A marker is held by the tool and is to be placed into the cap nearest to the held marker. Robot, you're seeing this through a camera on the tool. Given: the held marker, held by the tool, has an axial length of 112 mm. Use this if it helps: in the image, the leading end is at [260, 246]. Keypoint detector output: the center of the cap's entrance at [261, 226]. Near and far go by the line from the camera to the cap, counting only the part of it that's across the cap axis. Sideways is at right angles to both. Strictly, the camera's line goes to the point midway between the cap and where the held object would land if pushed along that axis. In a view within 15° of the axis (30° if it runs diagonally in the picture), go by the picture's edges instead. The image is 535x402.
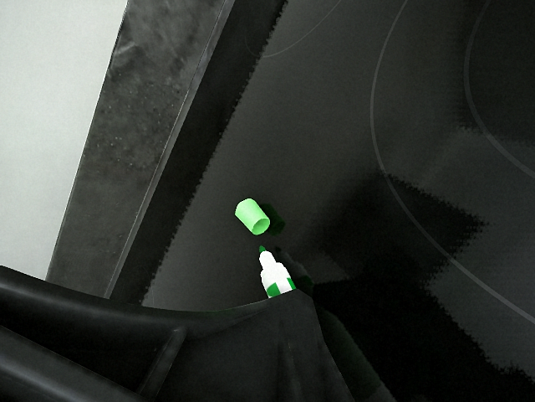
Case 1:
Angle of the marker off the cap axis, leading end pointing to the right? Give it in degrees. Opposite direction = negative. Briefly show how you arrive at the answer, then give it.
Leading end at [260, 246]
30 mm back along its center line: [278, 285]
If it were straight, that would be at [286, 279]
The difference has a component of 9.7 px to the left
At about 1.65 px/mm, that's 9.7 / 1.65 = 5.9 mm
Its rear end leans asin(5.9 / 30) = 11° that way, so its leading end points to the right
So: 11

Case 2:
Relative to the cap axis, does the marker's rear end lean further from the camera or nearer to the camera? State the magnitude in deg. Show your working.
Leading end at [260, 246]
30 mm back along its center line: [278, 285]
If it were straight, that would be at [286, 279]
The difference has a component of 0.5 px further from the camera
At about 0.62 px/mm, that's 0.5 / 0.62 = 0.8 mm
Its rear end leans asin(0.8 / 30) = 2° that way, so its leading end points nearer to the camera
So: Further, 2°

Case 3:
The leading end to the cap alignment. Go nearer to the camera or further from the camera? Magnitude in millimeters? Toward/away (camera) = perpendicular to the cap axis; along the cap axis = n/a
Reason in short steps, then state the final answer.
Leading end at [260, 246], cap at [261, 226]
Gap along the axis ≈ 8.3 mm
Pushed straight in, it lands at [254, 238]
Its miss has a component of 5.4 px further from the camera
Scale that way ≈ 0.8 px/mm
Offset = 5.4 / 0.8 = 6.8 mm
So: Nearer, 6.8 mm
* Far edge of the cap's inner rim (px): [264, 230]
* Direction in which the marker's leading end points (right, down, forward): [-0.40, -0.66, 0.64]
